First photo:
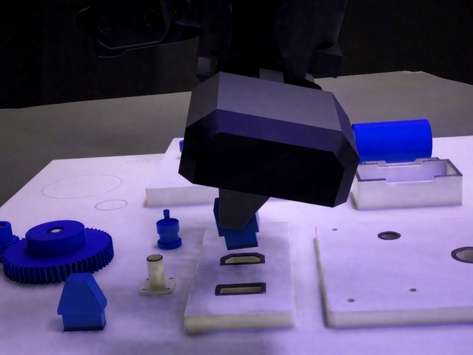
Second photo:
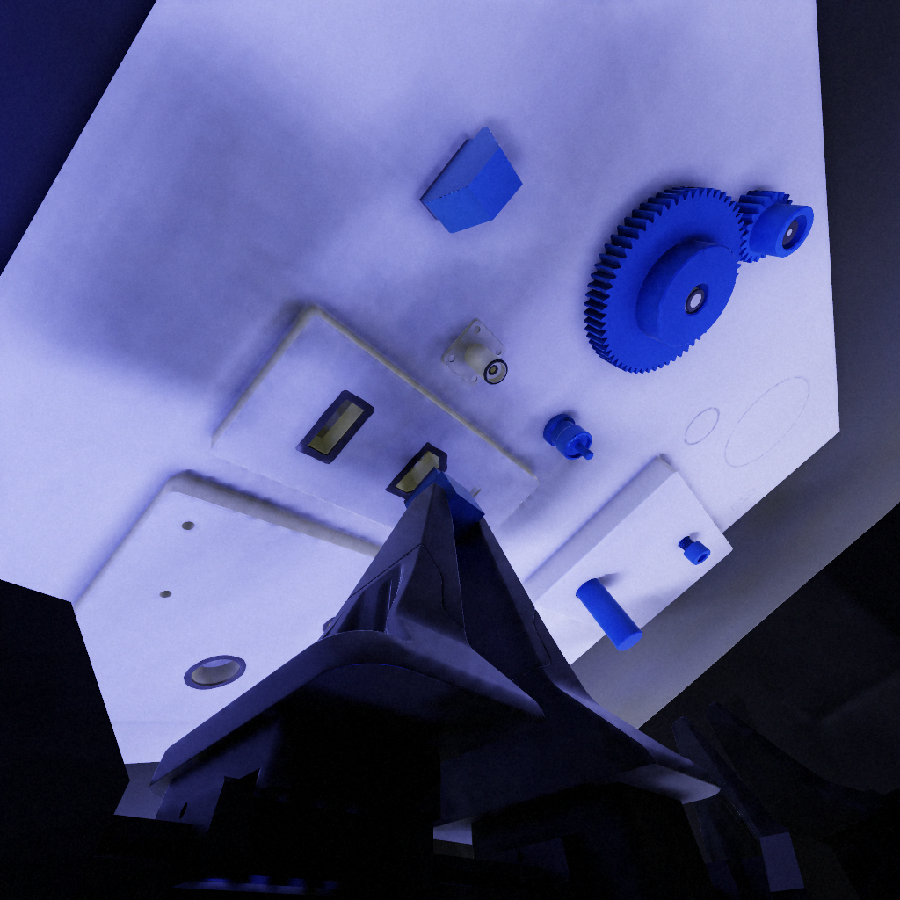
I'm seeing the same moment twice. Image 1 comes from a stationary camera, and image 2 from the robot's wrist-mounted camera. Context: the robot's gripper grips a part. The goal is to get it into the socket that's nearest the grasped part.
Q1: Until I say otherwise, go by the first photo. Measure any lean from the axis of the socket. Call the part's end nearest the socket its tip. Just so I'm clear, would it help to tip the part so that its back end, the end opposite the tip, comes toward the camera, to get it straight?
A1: No
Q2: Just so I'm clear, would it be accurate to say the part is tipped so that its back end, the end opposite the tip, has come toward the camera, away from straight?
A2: Yes
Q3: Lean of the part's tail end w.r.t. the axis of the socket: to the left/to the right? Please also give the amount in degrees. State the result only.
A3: 6° left
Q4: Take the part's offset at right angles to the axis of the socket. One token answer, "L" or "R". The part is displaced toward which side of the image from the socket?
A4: R
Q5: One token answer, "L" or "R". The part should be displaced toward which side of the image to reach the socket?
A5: L
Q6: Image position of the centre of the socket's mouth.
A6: (242, 258)
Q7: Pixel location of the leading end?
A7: (243, 244)
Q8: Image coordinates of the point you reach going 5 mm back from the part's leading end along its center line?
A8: (241, 236)
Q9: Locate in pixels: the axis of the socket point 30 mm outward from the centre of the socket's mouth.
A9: (238, 205)
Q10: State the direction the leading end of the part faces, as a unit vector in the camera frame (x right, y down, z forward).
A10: [0.18, 0.85, 0.49]
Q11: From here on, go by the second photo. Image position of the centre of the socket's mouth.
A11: (420, 474)
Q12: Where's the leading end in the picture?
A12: (427, 489)
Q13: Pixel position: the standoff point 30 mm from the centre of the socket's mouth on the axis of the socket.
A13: (452, 531)
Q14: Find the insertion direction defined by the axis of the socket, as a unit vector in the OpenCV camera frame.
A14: [-0.38, -0.54, 0.75]
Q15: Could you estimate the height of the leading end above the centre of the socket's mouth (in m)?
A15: 0.008
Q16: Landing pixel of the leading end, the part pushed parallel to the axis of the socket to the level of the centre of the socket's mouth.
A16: (419, 475)
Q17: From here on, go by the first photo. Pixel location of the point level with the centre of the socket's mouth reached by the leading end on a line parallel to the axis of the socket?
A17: (244, 258)
